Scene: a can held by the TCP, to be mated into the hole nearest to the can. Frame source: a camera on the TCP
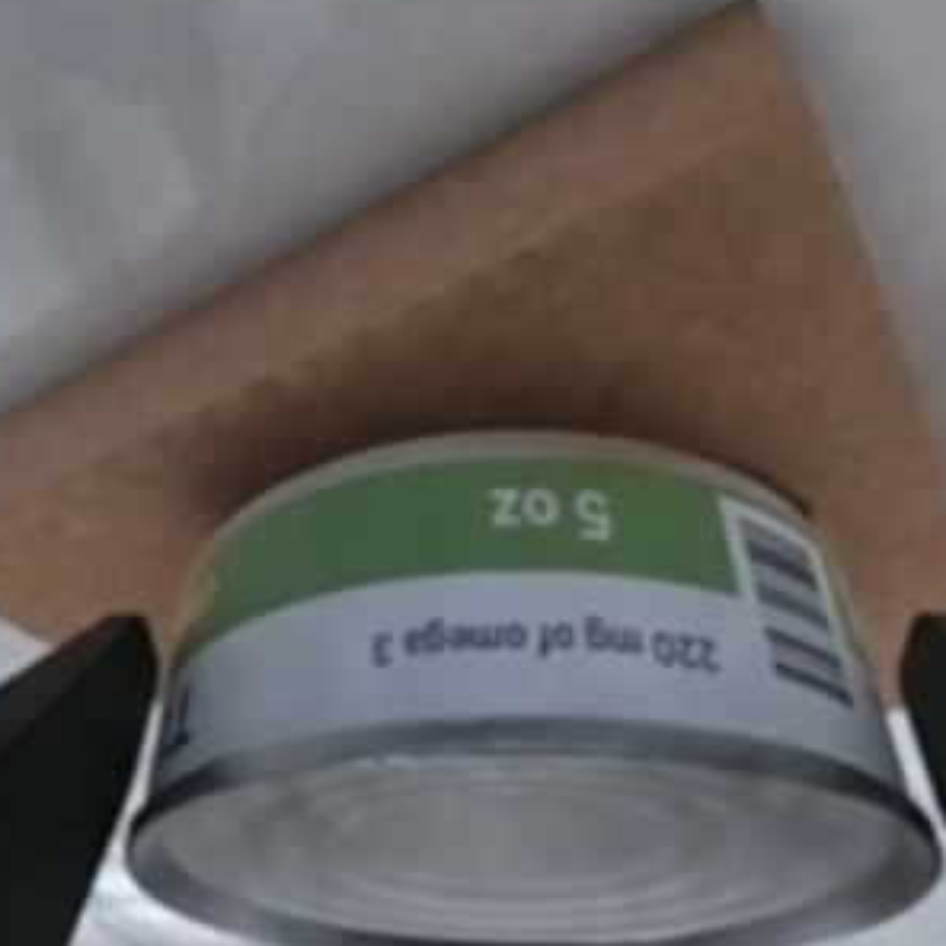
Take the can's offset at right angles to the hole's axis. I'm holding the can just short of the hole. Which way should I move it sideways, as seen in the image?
Right.

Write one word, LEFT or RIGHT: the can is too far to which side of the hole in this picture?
LEFT

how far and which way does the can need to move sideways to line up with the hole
5 mm right

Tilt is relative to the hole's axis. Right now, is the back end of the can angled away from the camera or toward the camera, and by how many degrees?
Away from the camera, 2 degrees

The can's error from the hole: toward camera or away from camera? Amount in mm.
Toward camera, 15 mm.
